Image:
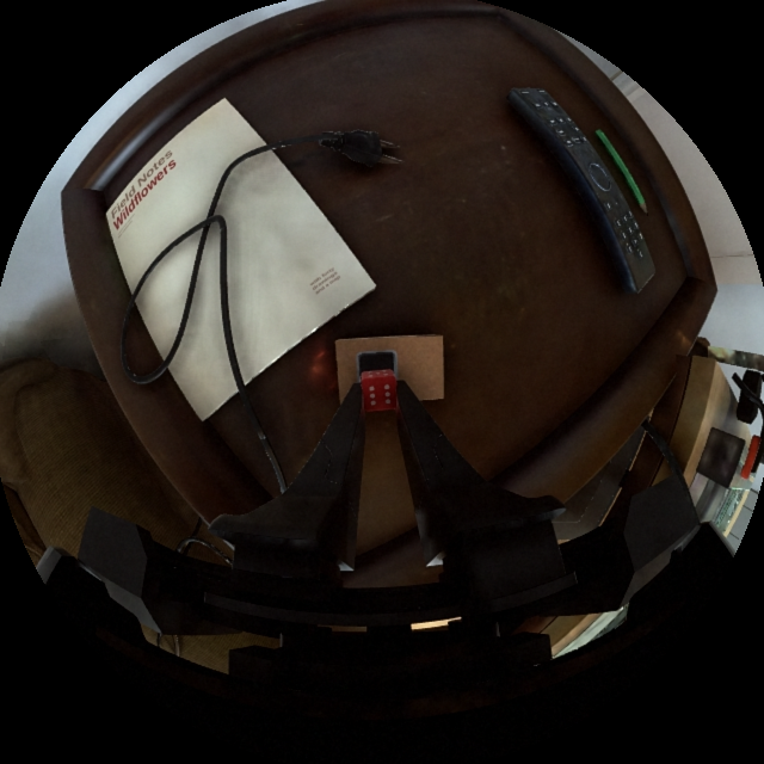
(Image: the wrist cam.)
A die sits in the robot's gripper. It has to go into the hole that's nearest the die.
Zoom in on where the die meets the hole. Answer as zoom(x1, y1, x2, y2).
zoom(310, 320, 430, 440)
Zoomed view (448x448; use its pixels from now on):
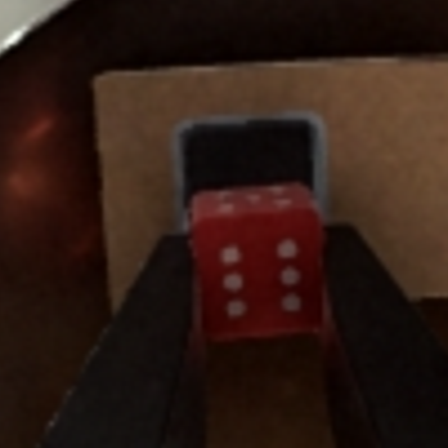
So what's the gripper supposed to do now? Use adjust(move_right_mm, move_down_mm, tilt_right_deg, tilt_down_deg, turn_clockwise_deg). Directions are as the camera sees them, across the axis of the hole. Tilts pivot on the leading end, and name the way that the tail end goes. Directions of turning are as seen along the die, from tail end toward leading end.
adjust(-0.2, -6.0, 0, -5, 2)
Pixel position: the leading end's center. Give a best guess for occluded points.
(254, 242)
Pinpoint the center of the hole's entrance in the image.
(252, 190)
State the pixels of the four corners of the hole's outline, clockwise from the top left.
(177, 126), (318, 117), (324, 253), (187, 262)
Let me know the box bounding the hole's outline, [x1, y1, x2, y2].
[177, 117, 324, 262]
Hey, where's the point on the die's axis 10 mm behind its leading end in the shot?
(259, 267)
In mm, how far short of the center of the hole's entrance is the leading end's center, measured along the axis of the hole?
Can't tell exactly when looking along the axis: roughly 0 to 6 mm. A look from the side would settle it.
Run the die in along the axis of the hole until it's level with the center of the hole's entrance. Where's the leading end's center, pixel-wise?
(253, 239)
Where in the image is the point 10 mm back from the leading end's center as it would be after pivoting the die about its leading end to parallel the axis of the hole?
(258, 260)
